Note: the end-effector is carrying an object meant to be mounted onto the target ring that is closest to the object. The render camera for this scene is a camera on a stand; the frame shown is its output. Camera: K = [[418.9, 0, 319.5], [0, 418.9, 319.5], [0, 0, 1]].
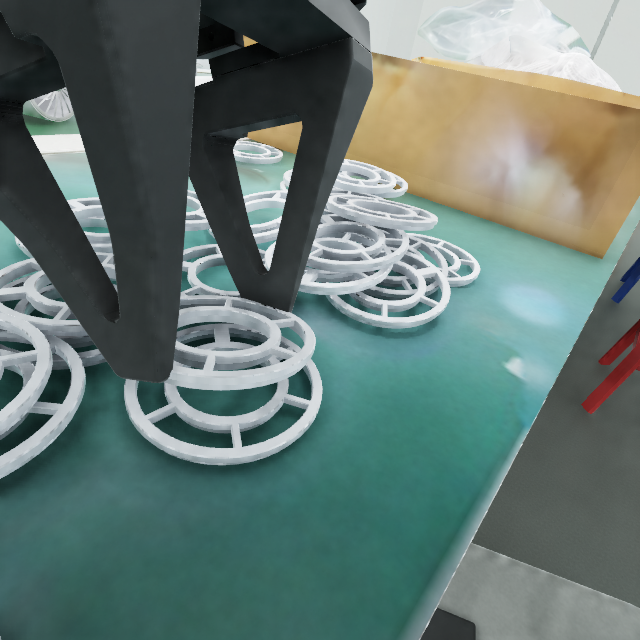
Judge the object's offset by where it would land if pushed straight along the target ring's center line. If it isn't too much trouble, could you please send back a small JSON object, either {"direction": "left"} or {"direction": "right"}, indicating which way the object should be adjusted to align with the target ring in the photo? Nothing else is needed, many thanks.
{"direction": "right"}
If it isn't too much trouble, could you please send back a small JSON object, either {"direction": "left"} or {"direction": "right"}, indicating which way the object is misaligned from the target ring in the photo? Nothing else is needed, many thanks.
{"direction": "left"}
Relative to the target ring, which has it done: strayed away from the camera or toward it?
away
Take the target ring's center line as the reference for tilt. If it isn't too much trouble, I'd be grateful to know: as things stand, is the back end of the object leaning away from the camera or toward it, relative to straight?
Away
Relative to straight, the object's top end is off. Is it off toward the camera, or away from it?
away
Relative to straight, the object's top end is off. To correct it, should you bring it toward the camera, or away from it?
toward
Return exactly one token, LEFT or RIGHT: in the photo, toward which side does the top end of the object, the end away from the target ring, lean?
RIGHT
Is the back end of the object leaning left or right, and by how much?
Right, 2°
